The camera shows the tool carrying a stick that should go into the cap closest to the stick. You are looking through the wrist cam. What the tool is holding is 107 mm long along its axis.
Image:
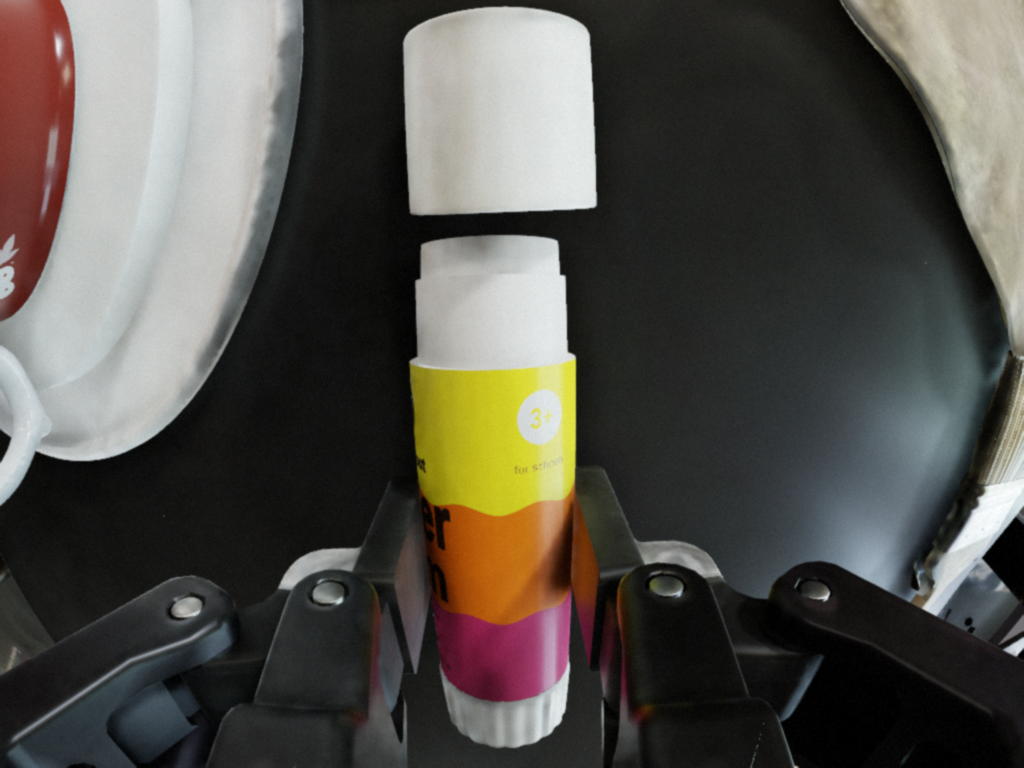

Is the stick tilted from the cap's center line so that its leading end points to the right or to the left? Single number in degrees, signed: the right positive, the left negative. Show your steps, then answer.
Leading end at (489, 241)
50 mm back along its center line: (497, 509)
If it were straight, that would be at (502, 481)
The difference has a component of 4.7 px to the left
At about 4.91 px/mm, that's 4.7 / 4.91 = 1.0 mm
Its rear end leans asin(1.0 / 50) = 1° that way, so its leading end points to the right
=> 1
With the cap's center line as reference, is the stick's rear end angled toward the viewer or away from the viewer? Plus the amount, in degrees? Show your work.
Leading end at (489, 241)
50 mm back along its center line: (497, 509)
If it were straight, that would be at (502, 481)
The difference has a component of 33.0 px toward the viewer
At about 2.93 px/mm, that's 33.0 / 2.93 = 11.3 mm
Its rear end leans asin(11.3 / 50) = 13° that way, so its leading end points away from the viewer
=> 13° toward
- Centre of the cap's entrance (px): (503, 207)
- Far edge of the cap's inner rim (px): (501, 204)
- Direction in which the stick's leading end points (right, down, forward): [-0.02, -0.98, -0.19]
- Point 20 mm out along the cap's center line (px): (507, 323)
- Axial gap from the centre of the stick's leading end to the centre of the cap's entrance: 6.0 mm
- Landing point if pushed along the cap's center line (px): (487, 207)
